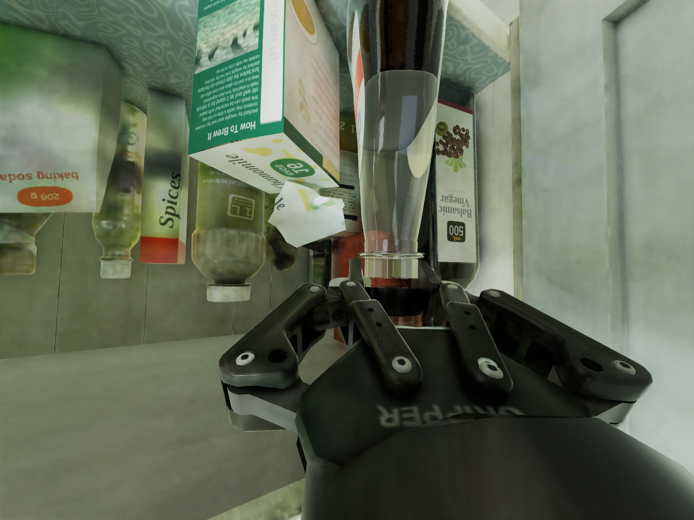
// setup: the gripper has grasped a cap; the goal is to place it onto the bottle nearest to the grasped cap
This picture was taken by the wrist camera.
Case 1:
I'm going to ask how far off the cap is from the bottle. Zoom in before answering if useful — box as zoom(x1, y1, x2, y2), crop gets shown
zoom(330, 240, 440, 350)
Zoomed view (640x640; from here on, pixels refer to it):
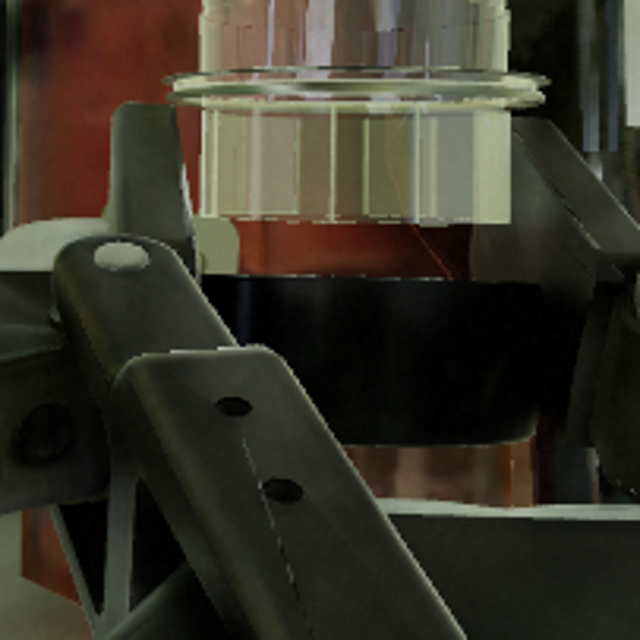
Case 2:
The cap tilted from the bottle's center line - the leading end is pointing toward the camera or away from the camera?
away
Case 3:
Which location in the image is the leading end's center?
(345, 278)
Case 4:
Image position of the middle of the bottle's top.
(349, 218)
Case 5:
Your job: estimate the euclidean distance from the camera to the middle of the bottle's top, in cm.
16.4 cm
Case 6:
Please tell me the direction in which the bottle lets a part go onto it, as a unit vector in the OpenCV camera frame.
[0.02, -1.00, 0.04]
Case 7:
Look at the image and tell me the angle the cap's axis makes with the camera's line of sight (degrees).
89
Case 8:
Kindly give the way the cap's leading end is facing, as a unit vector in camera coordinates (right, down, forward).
[0.03, -0.99, 0.12]
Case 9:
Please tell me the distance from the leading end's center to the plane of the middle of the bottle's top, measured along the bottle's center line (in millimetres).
6.3
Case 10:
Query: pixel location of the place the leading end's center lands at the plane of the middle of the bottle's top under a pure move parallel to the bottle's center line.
(346, 220)
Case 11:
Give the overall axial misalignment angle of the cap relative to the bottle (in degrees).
5
